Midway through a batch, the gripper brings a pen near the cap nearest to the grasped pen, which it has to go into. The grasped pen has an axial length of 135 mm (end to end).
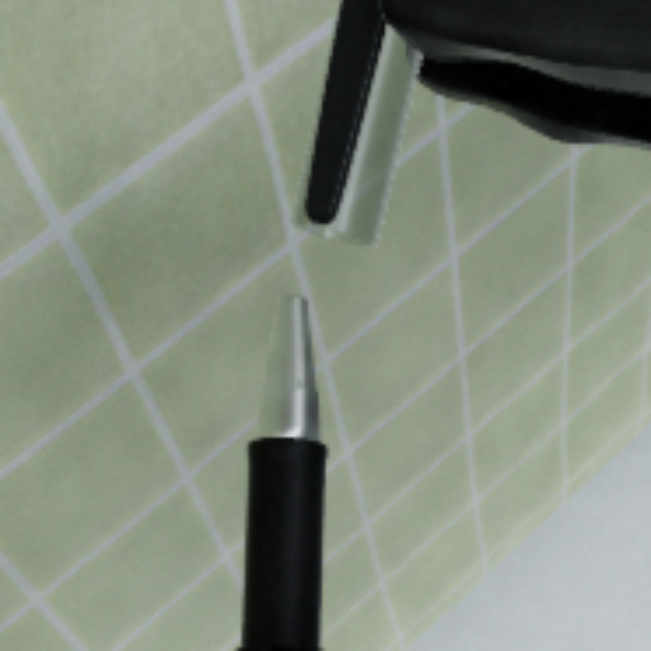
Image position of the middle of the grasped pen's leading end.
[292, 298]

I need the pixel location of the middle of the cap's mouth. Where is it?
[334, 235]

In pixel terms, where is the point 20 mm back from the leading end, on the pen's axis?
[285, 488]

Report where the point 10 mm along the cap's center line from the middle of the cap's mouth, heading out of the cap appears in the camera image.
[312, 328]

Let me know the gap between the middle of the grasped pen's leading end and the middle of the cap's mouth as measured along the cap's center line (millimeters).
7.6

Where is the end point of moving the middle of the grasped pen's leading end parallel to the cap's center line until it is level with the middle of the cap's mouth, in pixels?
[308, 223]

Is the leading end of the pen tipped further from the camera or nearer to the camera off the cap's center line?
Further

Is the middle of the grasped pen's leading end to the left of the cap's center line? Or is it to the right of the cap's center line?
Left

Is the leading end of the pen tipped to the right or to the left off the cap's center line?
Left

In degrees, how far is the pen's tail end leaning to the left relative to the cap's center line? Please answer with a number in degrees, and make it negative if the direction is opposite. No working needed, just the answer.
-11

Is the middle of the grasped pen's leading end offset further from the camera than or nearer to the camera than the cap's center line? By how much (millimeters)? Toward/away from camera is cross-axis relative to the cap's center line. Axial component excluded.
Hard to tell from this view: probably between 11.0 mm nearer and 4.0 mm further. I'd look again from closer, or from another side.
